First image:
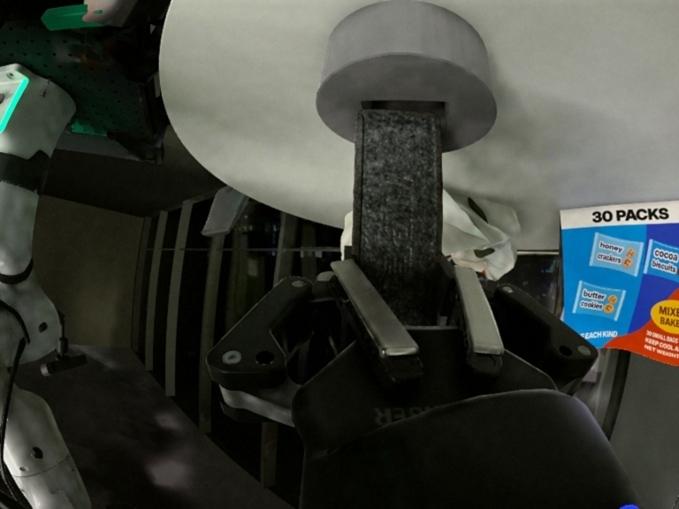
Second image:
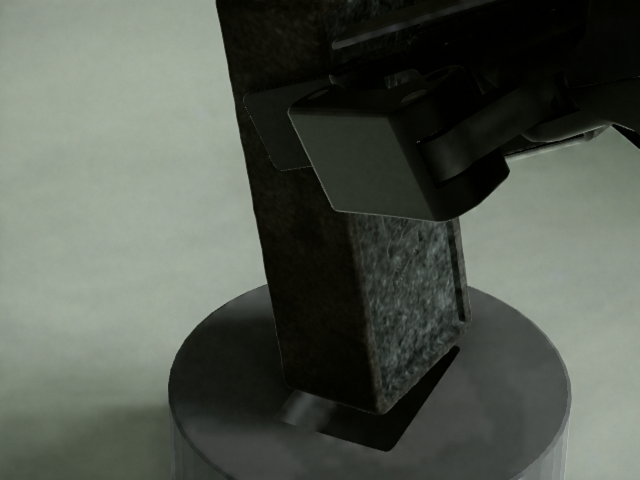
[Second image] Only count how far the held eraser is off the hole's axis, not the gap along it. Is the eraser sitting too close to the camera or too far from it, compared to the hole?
Too far
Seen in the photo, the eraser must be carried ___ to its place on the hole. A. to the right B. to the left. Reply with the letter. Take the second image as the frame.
B
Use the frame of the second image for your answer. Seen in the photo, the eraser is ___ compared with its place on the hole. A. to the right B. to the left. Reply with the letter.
A
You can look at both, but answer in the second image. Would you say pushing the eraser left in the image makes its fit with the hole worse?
No
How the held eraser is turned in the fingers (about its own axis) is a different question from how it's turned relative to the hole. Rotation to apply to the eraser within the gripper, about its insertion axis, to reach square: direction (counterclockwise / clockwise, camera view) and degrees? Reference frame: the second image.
clockwise, 5°
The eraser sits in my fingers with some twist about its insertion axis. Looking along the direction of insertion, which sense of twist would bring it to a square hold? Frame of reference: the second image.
Clockwise
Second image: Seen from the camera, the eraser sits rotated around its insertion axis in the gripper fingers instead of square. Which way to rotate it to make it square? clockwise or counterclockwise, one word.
clockwise
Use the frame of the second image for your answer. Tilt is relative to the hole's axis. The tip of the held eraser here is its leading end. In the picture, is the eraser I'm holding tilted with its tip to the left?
No
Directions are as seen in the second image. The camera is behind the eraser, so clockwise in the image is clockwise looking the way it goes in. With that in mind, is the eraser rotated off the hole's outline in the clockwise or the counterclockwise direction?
It's rotated off in the clockwise direction.
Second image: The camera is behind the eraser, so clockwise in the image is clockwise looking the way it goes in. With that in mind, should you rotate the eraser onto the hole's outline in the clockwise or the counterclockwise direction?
Rotate it in the counterclockwise direction.
